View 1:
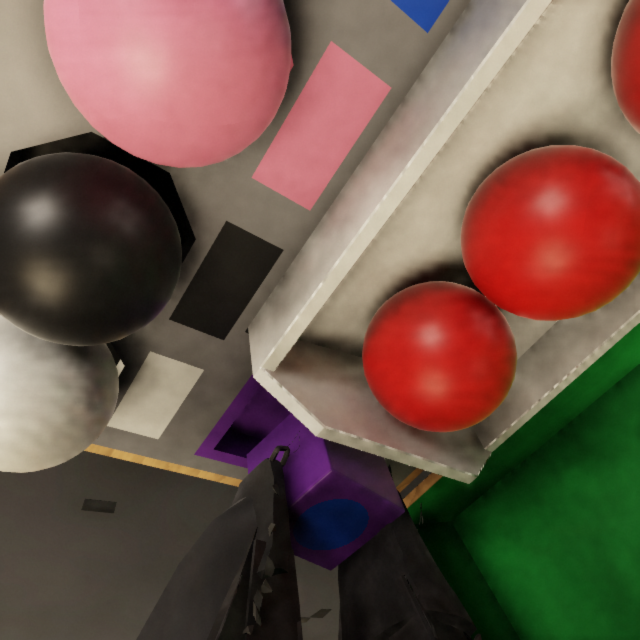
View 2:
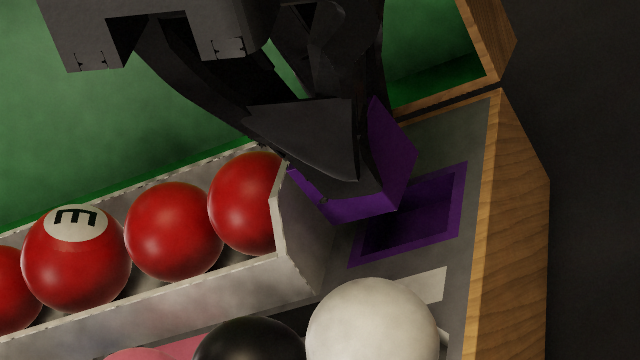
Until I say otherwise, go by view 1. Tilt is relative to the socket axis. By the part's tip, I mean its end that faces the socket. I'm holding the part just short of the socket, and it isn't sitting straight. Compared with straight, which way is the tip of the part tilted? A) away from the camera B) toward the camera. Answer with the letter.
A
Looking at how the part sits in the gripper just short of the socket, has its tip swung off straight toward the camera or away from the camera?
Its tip has swung 6° away from the camera.
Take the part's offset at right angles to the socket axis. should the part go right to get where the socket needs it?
no
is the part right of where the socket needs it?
yes
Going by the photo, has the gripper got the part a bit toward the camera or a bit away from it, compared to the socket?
A bit toward the camera, 2.5 mm.
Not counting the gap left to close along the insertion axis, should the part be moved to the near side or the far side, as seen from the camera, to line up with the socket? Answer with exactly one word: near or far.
far
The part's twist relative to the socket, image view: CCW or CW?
CW
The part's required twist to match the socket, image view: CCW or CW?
CCW
